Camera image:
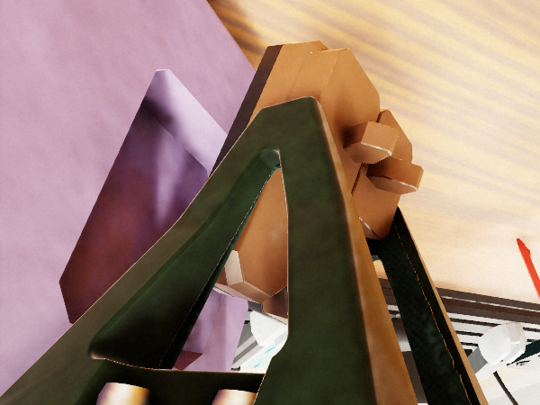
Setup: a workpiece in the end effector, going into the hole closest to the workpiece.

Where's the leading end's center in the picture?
(278, 190)
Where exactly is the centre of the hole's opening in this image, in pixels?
(179, 224)
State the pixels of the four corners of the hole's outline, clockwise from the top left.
(161, 59), (260, 172), (196, 376), (44, 312)
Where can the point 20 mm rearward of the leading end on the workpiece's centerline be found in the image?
(341, 197)
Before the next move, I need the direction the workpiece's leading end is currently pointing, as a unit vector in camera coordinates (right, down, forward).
[-0.78, -0.10, 0.62]
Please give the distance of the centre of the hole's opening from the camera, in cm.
14.1 cm
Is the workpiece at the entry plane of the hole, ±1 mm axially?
no
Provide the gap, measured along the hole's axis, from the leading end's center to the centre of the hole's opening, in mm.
22.5
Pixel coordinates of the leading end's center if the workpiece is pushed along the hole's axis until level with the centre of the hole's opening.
(211, 192)
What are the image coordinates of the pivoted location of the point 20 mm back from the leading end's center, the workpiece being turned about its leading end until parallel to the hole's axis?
(347, 189)
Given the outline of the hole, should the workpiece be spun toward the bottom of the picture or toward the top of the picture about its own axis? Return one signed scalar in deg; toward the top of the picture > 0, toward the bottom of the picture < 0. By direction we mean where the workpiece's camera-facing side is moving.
3
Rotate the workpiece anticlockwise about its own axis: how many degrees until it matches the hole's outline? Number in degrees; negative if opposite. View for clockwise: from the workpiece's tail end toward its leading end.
-3
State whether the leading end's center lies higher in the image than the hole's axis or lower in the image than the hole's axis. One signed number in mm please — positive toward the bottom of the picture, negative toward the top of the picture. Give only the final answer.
-9.0
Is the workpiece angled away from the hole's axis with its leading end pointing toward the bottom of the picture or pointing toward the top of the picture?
up
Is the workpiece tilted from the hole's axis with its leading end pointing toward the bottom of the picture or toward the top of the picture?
up
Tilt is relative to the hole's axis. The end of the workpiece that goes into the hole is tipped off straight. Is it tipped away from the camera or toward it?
away
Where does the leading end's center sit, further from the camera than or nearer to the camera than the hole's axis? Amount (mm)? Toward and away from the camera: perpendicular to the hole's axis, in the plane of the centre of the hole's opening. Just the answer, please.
13.5 mm further
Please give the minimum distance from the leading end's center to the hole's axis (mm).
16.2
